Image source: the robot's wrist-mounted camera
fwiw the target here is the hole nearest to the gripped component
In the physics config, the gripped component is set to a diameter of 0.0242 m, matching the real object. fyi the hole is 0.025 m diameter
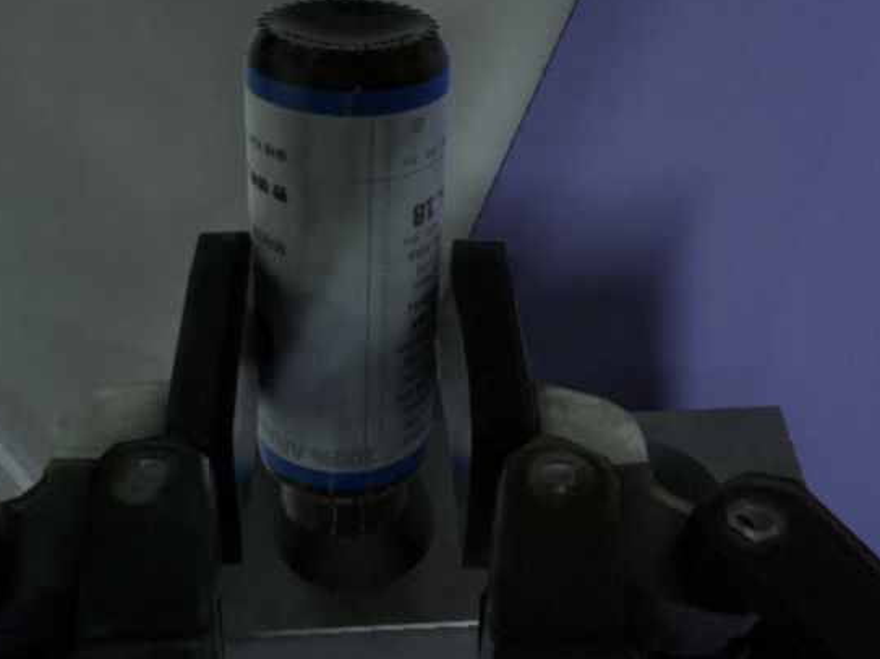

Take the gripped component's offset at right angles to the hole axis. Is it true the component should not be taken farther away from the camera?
No
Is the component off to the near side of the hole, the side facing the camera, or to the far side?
near
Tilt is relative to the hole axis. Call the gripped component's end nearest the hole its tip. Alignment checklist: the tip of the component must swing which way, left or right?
right
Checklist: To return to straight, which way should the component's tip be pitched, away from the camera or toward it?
The tip should be pitched 15° away from the camera.
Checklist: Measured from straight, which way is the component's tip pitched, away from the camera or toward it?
The tip is pitched 15° toward the camera.
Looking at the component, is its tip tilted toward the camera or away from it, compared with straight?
toward
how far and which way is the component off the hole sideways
1 mm left
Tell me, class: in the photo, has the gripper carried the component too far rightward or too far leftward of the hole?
It has carried it too far leftward.
